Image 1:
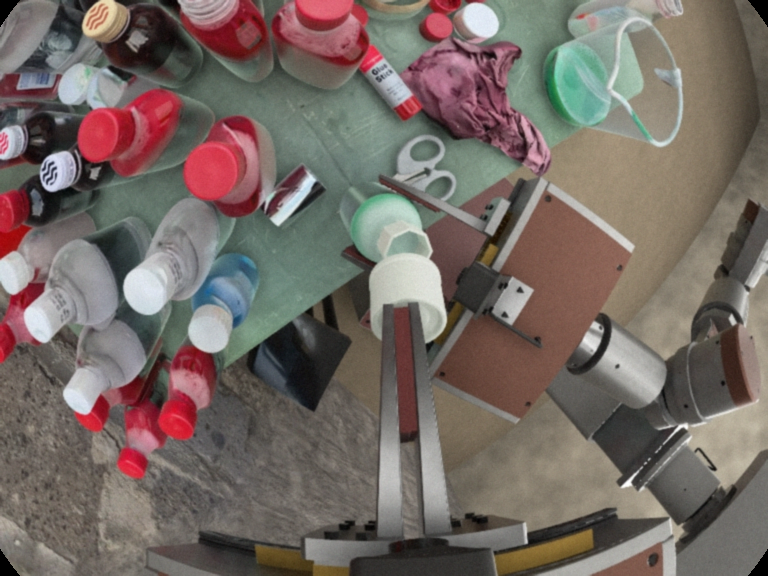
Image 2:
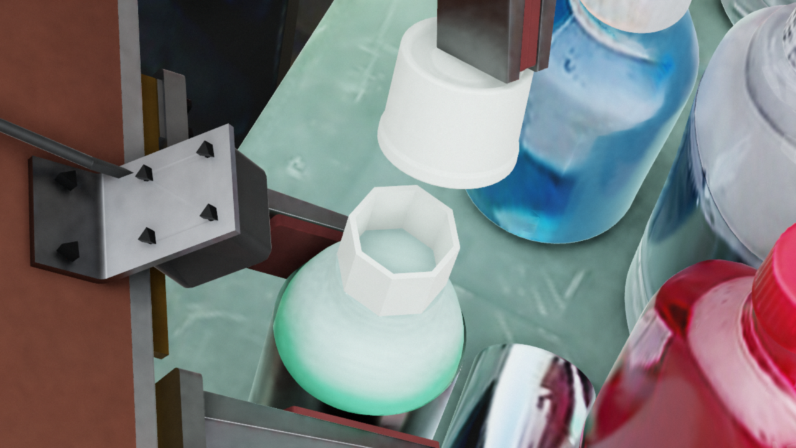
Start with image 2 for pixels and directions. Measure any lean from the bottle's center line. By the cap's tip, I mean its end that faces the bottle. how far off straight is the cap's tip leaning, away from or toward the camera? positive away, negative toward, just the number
-21°
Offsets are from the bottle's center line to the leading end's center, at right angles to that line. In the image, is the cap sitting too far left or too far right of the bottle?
Right
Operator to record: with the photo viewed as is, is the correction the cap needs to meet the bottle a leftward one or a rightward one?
Leftward
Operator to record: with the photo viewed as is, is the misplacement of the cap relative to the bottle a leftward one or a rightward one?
Rightward
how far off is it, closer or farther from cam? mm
farther, 9.3 mm
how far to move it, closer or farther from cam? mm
closer, 9.3 mm
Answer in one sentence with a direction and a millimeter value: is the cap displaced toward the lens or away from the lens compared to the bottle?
It is displaced 9.3 mm away from the lens.
